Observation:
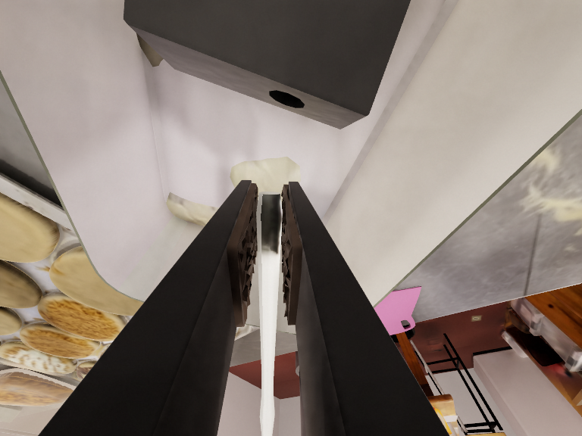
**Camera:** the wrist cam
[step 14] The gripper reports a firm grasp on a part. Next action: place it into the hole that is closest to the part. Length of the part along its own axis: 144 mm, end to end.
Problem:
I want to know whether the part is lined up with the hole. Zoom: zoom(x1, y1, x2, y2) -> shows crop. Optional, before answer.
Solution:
zoom(120, 20, 390, 290)
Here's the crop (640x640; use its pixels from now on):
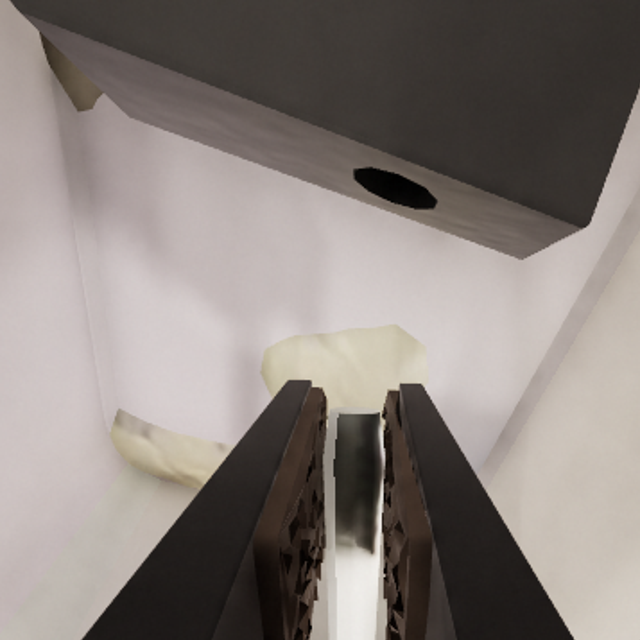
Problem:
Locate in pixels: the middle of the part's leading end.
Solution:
(354, 410)
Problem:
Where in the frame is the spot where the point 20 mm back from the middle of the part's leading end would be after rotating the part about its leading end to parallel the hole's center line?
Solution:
(323, 526)
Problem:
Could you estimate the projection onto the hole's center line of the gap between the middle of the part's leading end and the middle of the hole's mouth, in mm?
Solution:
30.1
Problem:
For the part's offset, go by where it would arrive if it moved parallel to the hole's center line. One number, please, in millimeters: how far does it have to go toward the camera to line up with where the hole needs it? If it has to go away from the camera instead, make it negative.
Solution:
+1.9 mm
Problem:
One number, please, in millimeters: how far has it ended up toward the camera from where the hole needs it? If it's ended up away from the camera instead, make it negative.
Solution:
-1.9 mm
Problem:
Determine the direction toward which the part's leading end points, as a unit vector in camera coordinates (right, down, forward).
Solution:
[0.04, -0.96, -0.26]
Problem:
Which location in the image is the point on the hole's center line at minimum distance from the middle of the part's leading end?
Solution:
(338, 407)
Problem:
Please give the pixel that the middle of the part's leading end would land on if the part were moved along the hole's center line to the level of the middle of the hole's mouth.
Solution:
(412, 200)
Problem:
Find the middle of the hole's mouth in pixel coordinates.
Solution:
(395, 190)
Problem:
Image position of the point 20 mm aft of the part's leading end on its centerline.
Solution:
(353, 531)
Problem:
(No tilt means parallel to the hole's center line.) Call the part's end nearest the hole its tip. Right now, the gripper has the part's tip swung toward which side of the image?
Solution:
Left
